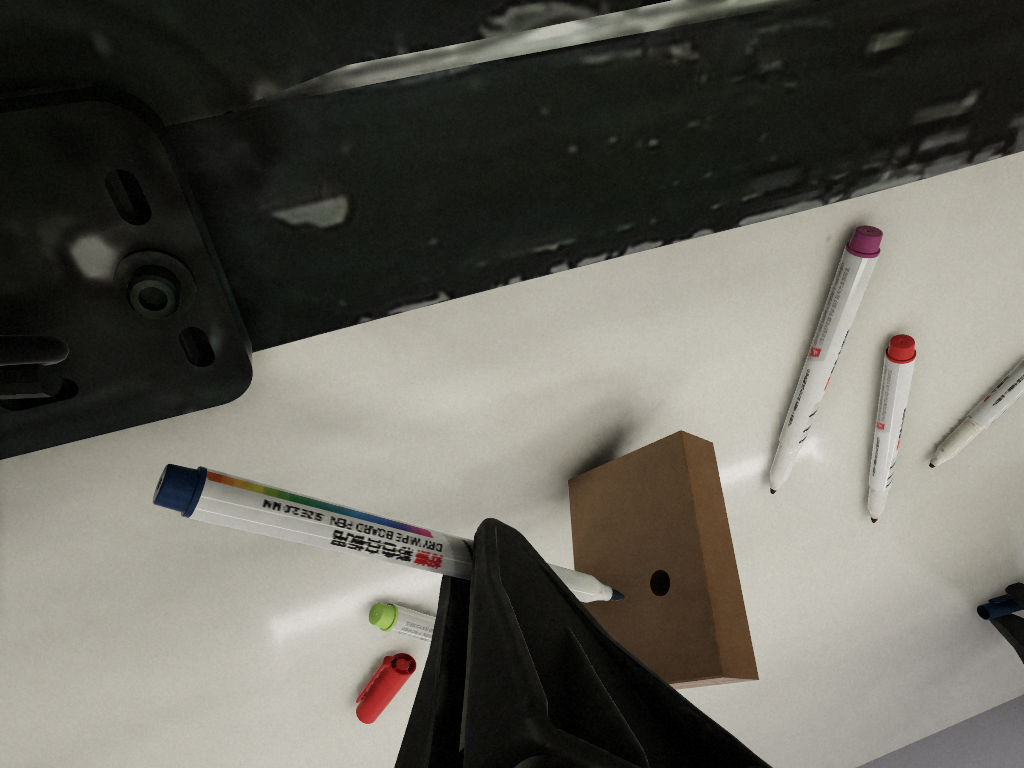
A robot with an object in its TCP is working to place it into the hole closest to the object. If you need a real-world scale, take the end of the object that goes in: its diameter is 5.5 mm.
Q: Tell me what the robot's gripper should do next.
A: Swing the object's tail end 3.2° down in the image and 3.1° toward the camera, pivoting on its leading end. Shift the object 6 mm up in the image and 2 mm toward the camera. Then push it straight in.
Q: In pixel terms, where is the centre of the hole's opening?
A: (660, 583)
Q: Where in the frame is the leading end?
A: (623, 597)
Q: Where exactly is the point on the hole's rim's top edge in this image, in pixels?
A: (661, 569)
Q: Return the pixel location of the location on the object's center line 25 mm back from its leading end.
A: (562, 582)
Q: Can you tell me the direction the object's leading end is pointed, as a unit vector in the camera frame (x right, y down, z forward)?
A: [0.80, 0.34, 0.50]
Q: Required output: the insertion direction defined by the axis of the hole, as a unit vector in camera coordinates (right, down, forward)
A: [0.78, 0.29, 0.56]
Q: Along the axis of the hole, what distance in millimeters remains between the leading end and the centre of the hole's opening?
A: 14 mm
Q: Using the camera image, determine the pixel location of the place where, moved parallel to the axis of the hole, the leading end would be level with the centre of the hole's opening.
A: (653, 602)
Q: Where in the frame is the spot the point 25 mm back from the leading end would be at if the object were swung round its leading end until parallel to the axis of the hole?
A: (564, 587)
